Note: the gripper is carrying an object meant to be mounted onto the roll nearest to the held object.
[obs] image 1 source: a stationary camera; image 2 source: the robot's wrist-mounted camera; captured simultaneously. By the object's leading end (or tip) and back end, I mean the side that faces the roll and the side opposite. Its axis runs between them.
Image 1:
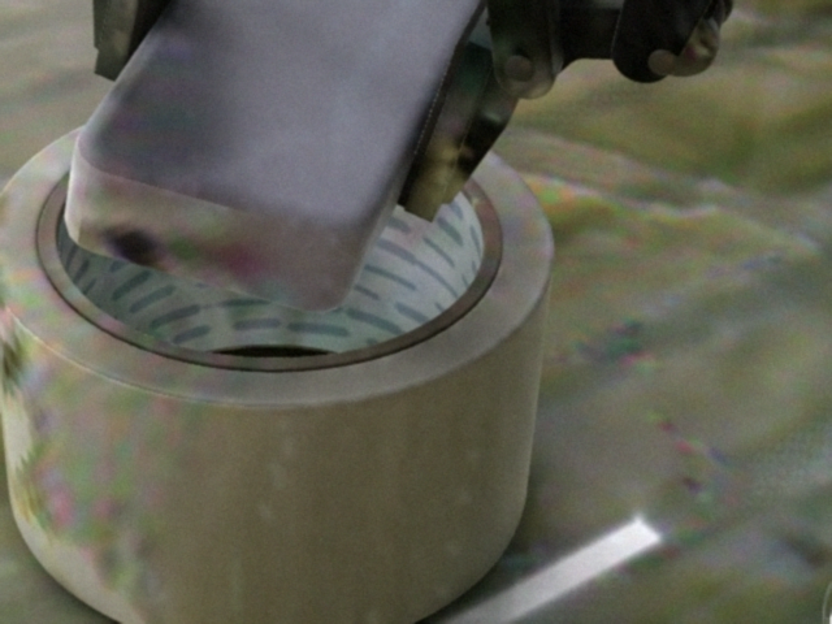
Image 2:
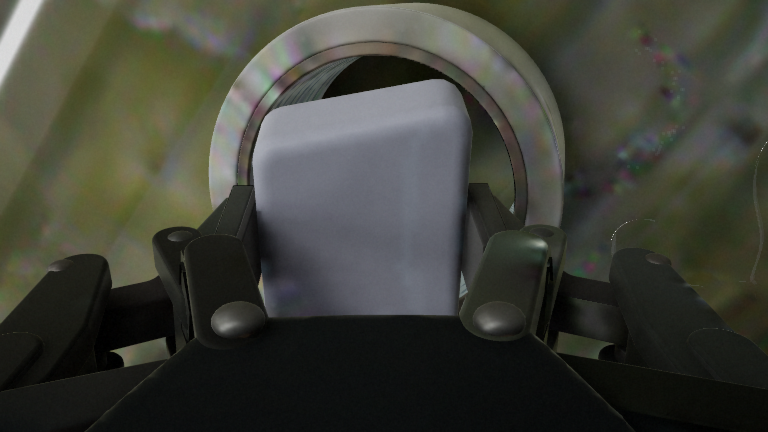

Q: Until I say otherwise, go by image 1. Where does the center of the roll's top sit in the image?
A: (272, 226)
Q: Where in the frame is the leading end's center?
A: (271, 153)
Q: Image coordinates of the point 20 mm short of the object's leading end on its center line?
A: (293, 74)
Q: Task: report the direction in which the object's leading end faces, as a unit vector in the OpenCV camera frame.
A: [-0.23, 0.58, 0.78]
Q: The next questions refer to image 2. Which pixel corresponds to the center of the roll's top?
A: (376, 194)
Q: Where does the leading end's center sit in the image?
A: (362, 211)
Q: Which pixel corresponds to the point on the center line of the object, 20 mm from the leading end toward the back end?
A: (362, 253)
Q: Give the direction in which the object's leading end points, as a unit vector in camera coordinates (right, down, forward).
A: [-0.03, -0.49, 0.87]
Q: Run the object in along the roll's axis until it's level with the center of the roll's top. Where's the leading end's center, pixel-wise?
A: (376, 196)
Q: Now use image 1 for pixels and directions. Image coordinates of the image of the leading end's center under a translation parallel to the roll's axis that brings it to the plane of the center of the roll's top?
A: (271, 228)
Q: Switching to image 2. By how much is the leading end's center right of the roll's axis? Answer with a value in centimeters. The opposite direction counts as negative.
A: 0.00
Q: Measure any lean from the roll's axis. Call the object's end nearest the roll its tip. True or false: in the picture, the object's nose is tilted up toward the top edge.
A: True
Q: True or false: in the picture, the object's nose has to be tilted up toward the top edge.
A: False
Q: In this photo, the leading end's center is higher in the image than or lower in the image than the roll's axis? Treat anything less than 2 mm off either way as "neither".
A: neither
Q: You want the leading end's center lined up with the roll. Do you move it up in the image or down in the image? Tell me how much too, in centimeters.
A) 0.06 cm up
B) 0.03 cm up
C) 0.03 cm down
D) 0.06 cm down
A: A
